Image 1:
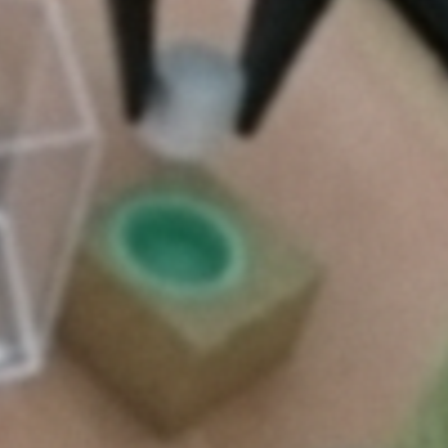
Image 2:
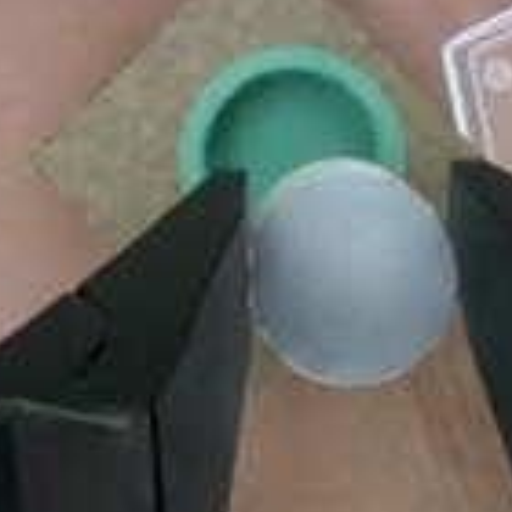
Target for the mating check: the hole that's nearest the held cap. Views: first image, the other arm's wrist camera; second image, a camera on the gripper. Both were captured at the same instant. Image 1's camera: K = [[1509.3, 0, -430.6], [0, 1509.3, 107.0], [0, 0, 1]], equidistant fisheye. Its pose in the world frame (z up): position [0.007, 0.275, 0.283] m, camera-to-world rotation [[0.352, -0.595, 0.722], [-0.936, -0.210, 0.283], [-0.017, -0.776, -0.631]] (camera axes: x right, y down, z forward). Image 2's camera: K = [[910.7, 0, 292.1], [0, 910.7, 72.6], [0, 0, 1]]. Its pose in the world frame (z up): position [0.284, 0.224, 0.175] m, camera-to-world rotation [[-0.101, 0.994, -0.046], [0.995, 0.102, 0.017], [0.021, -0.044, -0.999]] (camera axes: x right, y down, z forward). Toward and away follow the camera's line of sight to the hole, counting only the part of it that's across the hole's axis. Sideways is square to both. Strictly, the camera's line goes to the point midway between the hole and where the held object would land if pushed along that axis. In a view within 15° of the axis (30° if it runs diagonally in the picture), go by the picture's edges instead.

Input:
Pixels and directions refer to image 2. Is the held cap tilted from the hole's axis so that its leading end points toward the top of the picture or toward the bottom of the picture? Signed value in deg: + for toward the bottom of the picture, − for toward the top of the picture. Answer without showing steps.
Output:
0
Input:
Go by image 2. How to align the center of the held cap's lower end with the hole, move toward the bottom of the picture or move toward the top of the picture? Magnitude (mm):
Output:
10.1 mm up
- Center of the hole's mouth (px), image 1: (177, 244)
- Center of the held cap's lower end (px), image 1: (181, 128)
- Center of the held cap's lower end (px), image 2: (340, 252)
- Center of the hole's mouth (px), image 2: (292, 159)
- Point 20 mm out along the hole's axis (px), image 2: (295, 166)
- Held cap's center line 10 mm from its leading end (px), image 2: (347, 266)
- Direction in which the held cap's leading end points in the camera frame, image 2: [-0.02, 0.05, 1.00]
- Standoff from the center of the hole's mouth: 27.5 mm
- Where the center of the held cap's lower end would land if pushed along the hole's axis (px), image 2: (327, 225)
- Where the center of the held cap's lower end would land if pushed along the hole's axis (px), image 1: (155, 213)
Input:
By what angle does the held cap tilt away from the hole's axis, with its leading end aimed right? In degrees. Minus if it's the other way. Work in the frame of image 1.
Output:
0
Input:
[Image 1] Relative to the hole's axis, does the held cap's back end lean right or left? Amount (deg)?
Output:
0°
